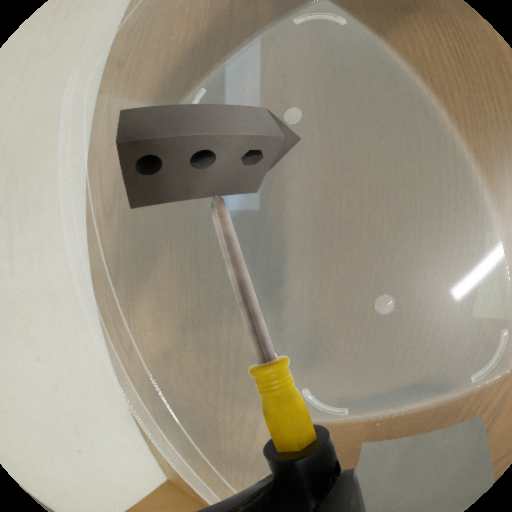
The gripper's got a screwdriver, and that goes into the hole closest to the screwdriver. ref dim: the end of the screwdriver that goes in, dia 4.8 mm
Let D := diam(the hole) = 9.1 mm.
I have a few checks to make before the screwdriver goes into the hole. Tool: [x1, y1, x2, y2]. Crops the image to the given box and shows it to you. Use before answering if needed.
[90, 140, 280, 330]
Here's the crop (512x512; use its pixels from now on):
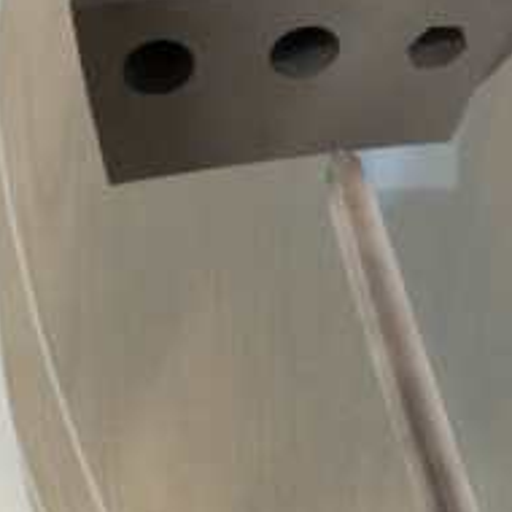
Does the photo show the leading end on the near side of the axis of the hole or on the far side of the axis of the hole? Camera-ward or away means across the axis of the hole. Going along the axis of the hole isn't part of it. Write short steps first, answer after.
Leading end at (335, 144), hole at (304, 53)
Gap along the axis ≈ 16.7 mm
Pushed straight in, it lands at (305, 44)
Its miss has a component of 8.5 px to the near side
Scale that way ≈ 5.51 px/mm
Offset = 8.5 / 5.51 = 1.5 mm
Answer: near side
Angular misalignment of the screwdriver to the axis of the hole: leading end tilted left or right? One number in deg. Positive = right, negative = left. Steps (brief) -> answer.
Leading end at (335, 144)
30 mm back along its center line: (415, 406)
If it were straight, that would be at (418, 404)
The difference has a component of 4.1 px left
At about 10.97 px/mm, that's 4.1 / 10.97 = 0.4 mm
Its back end leans asin(0.4 / 30) = 1° that way, so its leading end points right
Answer: 1
